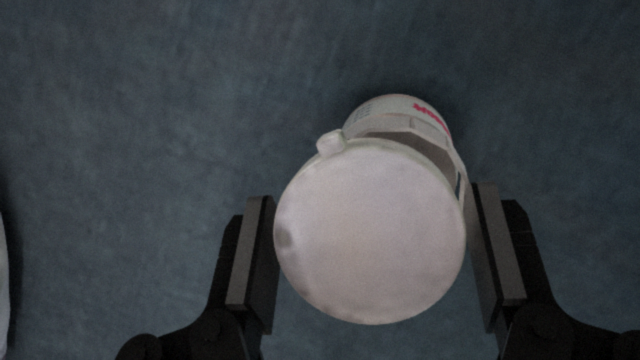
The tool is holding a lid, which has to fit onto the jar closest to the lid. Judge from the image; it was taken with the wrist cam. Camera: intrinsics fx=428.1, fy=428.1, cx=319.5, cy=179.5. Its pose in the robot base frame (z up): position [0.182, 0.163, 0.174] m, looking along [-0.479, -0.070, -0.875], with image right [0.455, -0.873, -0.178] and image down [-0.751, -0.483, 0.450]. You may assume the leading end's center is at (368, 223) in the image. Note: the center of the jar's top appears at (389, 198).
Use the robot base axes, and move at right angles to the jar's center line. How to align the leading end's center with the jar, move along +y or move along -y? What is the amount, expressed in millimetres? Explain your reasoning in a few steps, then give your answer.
Move right ≈ 5.7 mm, along [0.43, -0.90, 0.00]
Move farther from the camera ≈ 0.0 mm, along [-0.90, -0.43, 0.00]
y: 5.7 × -0.9 + 0.0 × -0.43 = -5.1 mm
Answer: 5.1 mm -y
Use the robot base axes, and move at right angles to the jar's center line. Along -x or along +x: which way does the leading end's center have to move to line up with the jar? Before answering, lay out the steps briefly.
Move right ≈ 5.7 mm, along [0.43, -0.90, 0.00]
Move farther from the camera ≈ 0.0 mm, along [-0.90, -0.43, 0.00]
x: 5.7 × 0.43 + 0.0 × -0.9 = 2.5 mm
Answer: +x
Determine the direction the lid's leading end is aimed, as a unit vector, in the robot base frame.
[-0.19, -0.07, -0.98]
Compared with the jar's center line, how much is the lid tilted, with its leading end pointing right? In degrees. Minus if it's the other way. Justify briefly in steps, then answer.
Leading end at (368, 223)
10 mm back along its center line: (367, 236)
If it were straight, that would be at (365, 242)
The difference has a component of 0.8 px right
At about 3.6 px/mm, that's 0.8 / 3.6 = 0.2 mm
Its tail end leans asin(0.2 / 10) = 1° that way, so its leading end points left
Answer: -1
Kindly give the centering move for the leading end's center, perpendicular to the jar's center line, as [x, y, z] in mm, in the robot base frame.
[2.5, -5.1, 0.0]
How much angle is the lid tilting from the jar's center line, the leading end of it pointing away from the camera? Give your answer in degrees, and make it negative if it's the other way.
11
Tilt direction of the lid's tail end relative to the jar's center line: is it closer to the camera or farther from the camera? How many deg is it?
11 deg closer
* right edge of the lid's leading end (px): (458, 234)
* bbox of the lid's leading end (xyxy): [283, 137, 459, 301]
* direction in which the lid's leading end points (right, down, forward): [0.15, -0.27, 0.95]
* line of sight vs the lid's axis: 22 deg
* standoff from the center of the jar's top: 17.3 mm
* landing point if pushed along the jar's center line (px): (372, 196)
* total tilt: 11 deg
